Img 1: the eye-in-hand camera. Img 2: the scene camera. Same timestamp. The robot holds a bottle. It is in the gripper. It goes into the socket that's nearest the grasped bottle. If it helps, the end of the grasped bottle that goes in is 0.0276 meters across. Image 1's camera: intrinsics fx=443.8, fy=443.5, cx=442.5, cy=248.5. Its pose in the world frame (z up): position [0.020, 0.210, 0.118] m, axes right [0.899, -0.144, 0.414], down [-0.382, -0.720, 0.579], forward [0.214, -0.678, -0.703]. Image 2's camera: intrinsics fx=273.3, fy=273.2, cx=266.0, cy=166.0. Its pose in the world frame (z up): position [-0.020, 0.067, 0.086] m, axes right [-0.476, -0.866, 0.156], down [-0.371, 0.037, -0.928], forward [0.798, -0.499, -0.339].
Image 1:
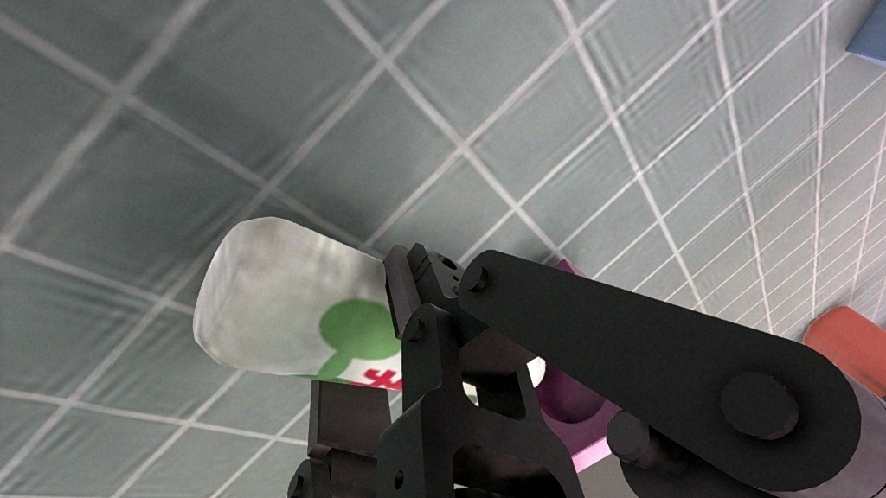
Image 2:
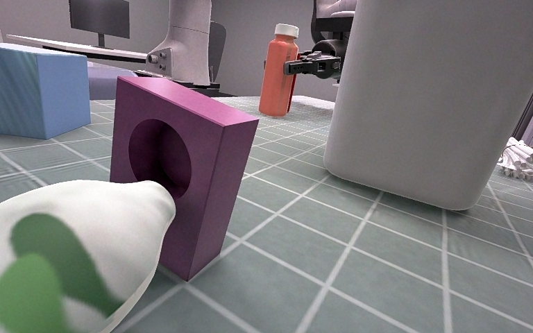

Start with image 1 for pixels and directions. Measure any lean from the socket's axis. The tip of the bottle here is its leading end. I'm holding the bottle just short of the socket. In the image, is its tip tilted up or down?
Up
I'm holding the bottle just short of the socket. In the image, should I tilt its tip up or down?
Down
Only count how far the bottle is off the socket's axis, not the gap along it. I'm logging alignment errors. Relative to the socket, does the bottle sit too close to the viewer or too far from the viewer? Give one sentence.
It sits too far from the viewer.
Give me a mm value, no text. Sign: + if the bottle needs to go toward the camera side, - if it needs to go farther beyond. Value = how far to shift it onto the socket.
13.3
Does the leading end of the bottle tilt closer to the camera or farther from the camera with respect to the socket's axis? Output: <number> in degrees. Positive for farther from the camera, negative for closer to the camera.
-8
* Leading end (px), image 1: [528, 367]
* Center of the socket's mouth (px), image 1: [568, 379]
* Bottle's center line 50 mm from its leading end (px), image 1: [431, 340]
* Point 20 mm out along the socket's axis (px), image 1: [543, 370]
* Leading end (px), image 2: [156, 201]
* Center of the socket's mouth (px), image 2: [158, 161]
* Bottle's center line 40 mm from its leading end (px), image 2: [31, 287]
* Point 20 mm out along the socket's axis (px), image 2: [107, 176]
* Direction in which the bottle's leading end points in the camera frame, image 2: [0.34, -0.36, 0.87]
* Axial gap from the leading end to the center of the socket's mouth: 7.6 mm
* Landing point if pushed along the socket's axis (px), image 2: [172, 194]
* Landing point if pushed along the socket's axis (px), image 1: [538, 371]
